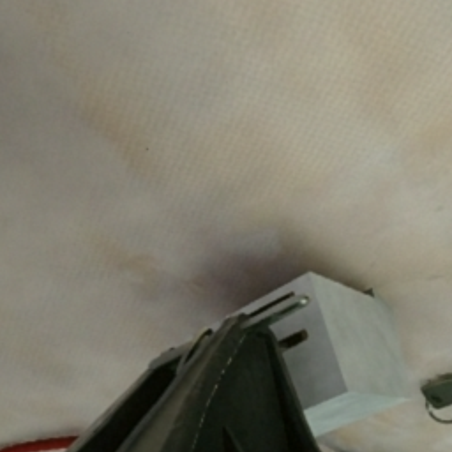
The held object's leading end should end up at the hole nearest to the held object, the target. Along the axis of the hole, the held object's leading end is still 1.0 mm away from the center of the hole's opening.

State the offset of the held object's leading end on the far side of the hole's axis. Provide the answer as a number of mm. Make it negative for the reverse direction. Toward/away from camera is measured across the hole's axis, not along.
-3.0
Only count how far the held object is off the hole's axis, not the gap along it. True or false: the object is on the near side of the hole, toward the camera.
True
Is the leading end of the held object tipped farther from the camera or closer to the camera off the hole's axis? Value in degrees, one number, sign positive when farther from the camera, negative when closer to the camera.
4
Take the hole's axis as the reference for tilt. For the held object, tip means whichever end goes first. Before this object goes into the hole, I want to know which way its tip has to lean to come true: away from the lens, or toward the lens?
Toward the lens
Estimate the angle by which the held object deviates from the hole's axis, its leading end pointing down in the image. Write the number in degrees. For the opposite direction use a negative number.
-5
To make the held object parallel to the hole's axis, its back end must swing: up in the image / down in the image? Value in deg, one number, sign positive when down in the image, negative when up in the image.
-5
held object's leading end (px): (282,349)
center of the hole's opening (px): (275,348)
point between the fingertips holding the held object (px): (193,332)
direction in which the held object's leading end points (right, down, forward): [0.52, 0.09, 0.85]
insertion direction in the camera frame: [0.55, 0.18, 0.81]
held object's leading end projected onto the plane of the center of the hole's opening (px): (284,350)
